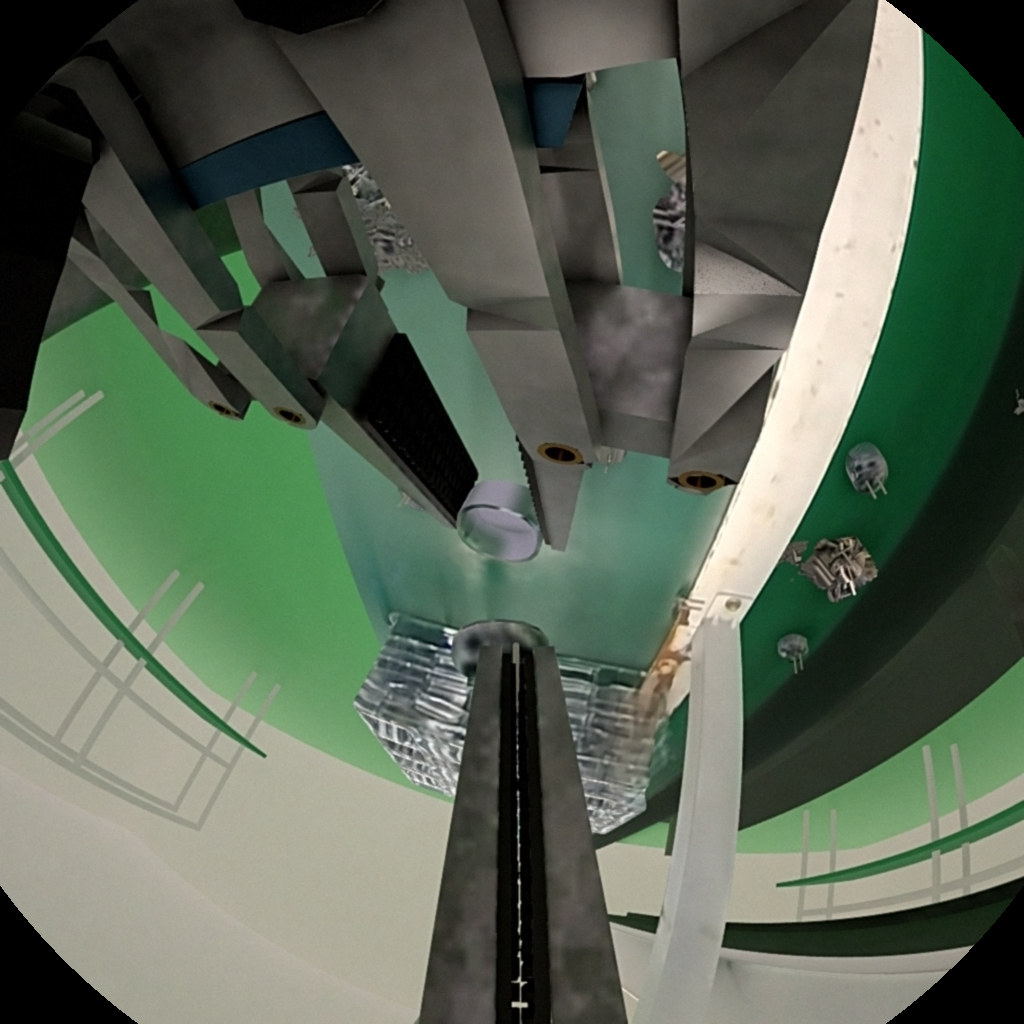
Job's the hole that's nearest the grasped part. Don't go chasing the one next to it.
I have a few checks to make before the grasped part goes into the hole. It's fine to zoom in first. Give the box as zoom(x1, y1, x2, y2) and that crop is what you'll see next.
zoom(390, 460, 670, 740)
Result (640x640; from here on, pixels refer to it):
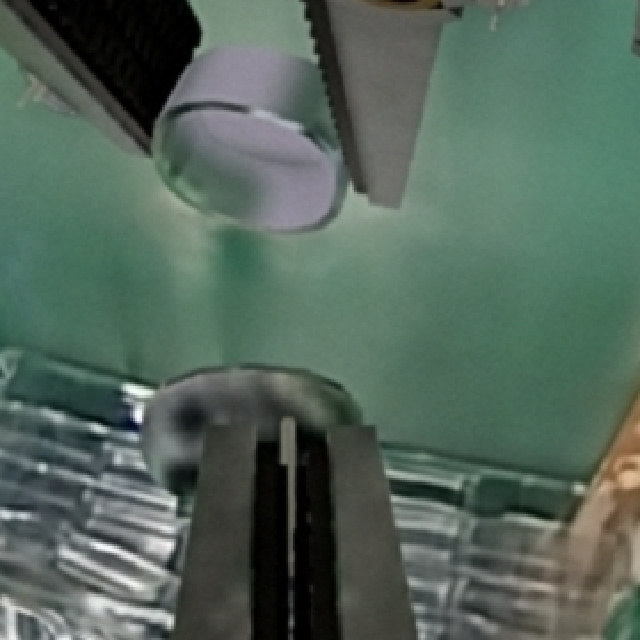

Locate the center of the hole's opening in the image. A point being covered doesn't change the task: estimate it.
(247, 170)

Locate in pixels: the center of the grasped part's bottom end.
(252, 438)

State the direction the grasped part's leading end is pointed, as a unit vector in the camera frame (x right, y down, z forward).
[0.00, -0.38, 0.93]

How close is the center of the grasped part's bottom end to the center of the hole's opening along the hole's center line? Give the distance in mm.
38.6 mm

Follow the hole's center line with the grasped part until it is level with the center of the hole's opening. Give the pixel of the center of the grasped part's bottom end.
(338, 189)

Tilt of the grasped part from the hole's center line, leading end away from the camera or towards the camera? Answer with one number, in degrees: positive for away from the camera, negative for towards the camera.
23

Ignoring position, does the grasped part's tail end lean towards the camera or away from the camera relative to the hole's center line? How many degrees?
towards, 23°
